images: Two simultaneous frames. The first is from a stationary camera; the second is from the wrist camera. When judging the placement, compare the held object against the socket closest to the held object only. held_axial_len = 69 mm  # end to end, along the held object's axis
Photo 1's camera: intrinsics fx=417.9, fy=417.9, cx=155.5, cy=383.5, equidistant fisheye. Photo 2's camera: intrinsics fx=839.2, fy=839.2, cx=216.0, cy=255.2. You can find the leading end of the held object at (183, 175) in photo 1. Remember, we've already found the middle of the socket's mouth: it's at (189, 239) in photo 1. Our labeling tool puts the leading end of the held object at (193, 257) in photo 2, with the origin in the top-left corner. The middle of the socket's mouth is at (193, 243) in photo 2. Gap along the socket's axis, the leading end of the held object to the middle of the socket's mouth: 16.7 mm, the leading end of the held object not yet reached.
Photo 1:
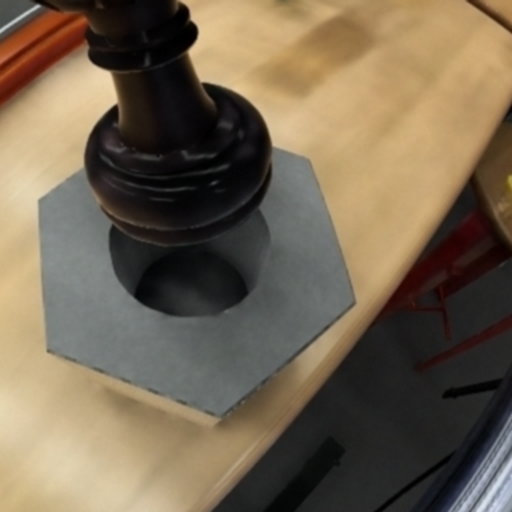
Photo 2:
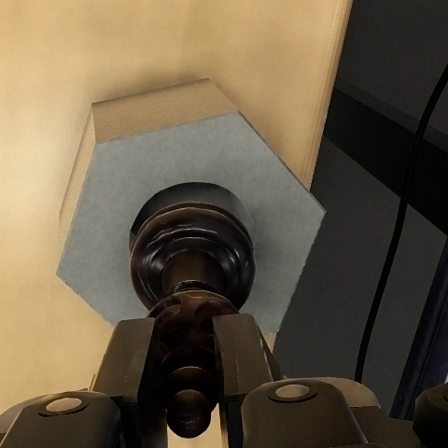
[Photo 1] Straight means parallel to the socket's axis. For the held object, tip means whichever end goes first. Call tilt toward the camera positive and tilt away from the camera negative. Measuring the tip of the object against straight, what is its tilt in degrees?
+3°
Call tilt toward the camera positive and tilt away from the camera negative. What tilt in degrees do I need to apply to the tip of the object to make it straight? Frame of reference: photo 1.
-3°
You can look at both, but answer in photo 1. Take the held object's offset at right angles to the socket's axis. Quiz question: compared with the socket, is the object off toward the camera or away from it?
Away from it
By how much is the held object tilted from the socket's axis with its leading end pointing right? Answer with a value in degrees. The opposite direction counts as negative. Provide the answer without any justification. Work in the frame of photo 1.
+7
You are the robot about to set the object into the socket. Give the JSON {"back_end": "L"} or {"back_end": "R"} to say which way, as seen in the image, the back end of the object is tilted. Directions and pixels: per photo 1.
{"back_end": "L"}
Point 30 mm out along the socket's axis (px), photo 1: (183, 136)
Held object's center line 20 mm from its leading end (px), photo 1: (156, 80)
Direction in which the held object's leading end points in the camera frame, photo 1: [0.22, 0.19, 0.96]
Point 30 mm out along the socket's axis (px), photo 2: (211, 289)
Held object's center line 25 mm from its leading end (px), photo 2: (192, 304)
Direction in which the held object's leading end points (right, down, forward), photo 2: [-0.02, -0.37, 0.93]
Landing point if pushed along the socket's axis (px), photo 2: (184, 234)
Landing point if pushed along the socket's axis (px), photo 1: (186, 225)
